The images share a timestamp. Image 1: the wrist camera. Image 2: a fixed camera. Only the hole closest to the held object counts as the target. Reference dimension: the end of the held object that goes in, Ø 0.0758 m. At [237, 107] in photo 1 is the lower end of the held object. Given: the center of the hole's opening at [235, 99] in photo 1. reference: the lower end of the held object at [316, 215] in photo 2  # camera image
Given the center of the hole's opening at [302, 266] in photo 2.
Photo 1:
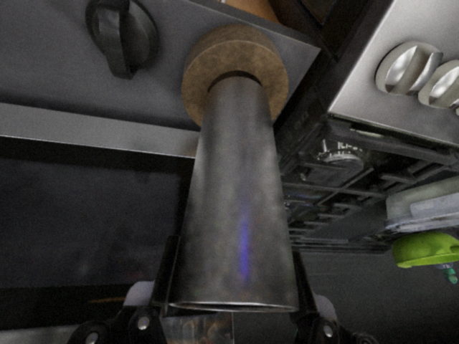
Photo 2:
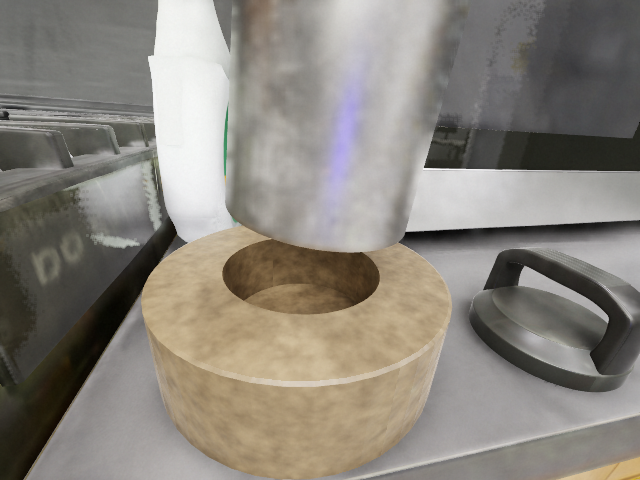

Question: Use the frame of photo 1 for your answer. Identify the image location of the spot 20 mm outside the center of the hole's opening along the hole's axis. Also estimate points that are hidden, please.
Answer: [236, 108]

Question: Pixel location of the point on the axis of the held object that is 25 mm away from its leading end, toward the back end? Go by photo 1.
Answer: [236, 120]

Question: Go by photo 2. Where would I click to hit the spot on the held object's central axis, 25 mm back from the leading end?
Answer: [326, 156]

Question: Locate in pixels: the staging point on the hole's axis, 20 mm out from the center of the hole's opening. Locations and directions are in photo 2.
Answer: [304, 228]

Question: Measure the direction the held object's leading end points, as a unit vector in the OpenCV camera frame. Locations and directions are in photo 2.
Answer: [-0.16, 0.91, 0.38]

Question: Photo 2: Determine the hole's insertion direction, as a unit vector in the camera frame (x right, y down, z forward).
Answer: [-0.06, 0.92, 0.39]

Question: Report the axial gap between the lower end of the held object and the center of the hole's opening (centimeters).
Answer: 3.0

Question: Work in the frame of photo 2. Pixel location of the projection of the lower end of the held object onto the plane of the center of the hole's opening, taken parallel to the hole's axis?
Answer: [313, 275]

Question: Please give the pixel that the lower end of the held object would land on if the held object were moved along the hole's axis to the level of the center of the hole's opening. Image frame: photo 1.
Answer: [235, 92]

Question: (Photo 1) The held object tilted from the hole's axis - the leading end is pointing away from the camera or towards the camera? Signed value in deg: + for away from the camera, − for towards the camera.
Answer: 4

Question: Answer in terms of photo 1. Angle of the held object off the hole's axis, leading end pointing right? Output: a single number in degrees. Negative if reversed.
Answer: 5

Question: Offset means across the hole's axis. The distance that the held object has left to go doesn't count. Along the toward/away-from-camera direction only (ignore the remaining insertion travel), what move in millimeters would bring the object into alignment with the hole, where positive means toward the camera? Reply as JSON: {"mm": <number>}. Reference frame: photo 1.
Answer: {"mm": -10}

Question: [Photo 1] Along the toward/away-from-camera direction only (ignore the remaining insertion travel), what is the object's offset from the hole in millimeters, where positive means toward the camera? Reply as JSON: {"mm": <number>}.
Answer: {"mm": 10}
